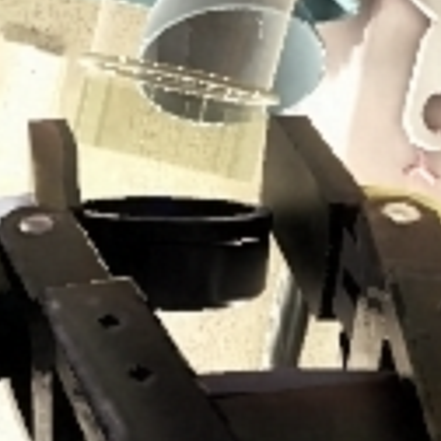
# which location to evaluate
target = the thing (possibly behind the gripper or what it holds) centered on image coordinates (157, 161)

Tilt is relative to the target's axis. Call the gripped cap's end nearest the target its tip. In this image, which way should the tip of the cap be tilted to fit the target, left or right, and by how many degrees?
Right, 12 degrees

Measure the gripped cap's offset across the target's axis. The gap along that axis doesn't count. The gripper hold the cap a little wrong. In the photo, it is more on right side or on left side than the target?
Right side

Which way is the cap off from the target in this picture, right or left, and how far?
Right, 3.4 mm

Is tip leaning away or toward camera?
toward
